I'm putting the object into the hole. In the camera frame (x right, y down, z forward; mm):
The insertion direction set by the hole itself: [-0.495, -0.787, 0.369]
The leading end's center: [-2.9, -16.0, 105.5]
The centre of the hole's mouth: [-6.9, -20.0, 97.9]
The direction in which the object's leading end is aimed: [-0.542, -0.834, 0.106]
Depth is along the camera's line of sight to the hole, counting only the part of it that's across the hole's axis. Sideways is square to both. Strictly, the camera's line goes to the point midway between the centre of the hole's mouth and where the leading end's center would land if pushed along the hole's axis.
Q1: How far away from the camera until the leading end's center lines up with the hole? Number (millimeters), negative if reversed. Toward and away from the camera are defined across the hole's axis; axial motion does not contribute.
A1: -9.2

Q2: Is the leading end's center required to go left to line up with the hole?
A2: Yes

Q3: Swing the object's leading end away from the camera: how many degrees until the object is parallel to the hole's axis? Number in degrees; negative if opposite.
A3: 16
